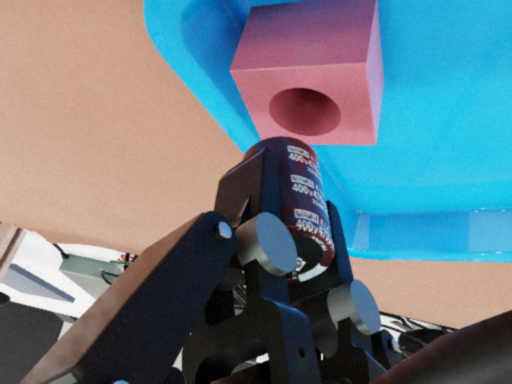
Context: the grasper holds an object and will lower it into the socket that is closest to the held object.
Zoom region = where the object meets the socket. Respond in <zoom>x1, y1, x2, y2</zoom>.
<zoom>190, 20, 440, 270</zoom>
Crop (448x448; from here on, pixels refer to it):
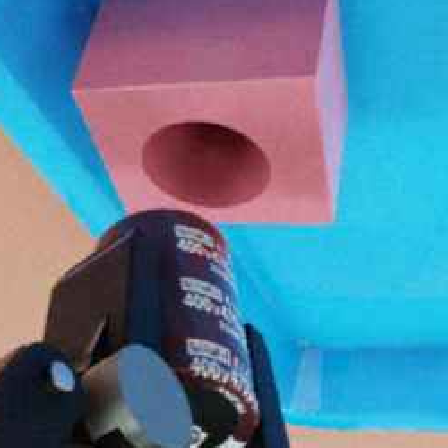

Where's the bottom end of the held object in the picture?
(160, 261)

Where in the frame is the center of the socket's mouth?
(204, 167)

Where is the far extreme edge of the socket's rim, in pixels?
(195, 205)

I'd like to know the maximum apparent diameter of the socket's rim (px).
131 px

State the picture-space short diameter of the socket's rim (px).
84 px

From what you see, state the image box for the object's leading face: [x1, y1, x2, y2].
[91, 206, 230, 310]

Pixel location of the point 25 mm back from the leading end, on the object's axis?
(167, 342)

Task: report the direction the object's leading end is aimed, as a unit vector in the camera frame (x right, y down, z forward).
[-0.02, -0.70, 0.71]

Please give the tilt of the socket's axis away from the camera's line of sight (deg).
51°

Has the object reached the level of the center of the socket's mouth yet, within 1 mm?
No

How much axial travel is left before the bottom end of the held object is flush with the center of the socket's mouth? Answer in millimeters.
32 mm

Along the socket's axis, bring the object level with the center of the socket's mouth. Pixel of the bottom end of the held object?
(186, 154)

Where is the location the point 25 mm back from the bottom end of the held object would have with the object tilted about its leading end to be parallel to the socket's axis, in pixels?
(136, 358)

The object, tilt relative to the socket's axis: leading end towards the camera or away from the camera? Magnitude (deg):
Away, 18°

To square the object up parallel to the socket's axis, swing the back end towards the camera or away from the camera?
Away

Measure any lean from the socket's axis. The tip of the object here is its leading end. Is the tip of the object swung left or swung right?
It's swung left.

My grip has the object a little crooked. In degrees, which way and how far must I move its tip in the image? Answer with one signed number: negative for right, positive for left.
-13°

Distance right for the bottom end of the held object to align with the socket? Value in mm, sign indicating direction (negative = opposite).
5

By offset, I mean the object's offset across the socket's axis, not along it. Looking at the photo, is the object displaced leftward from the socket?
Yes

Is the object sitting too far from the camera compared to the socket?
No

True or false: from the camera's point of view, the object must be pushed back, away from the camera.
True

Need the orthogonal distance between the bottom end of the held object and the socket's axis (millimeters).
6 mm
